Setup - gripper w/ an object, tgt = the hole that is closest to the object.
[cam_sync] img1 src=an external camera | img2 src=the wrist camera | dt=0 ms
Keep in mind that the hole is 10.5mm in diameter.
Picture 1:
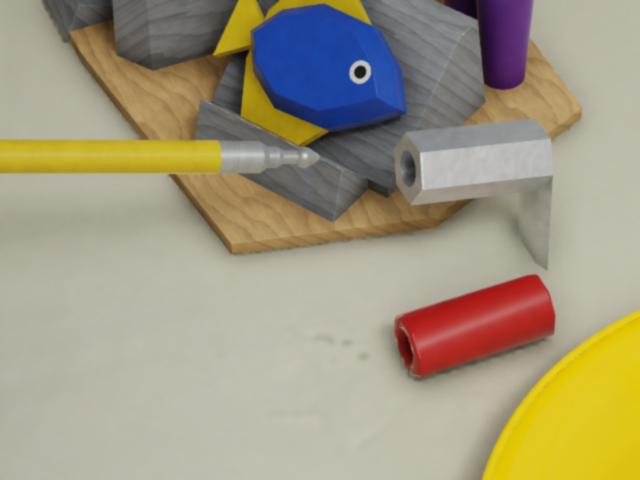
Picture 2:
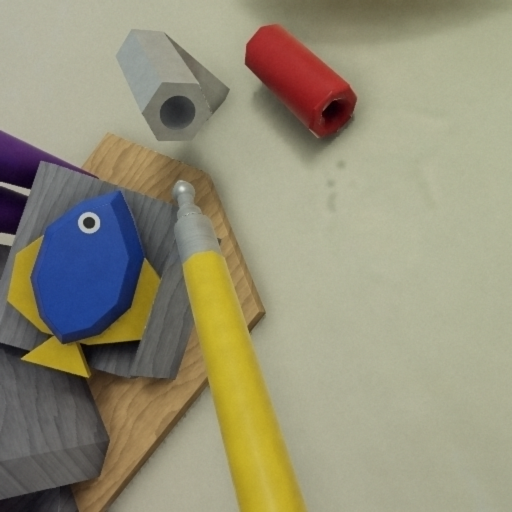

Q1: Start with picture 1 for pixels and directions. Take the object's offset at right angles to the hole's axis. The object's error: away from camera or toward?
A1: Away from the camera.
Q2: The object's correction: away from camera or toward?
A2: Toward the camera.
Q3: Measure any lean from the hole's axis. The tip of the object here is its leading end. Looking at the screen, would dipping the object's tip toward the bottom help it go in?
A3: No
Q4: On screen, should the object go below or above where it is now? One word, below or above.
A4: below
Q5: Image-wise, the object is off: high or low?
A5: High
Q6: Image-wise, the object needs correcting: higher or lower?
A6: Lower
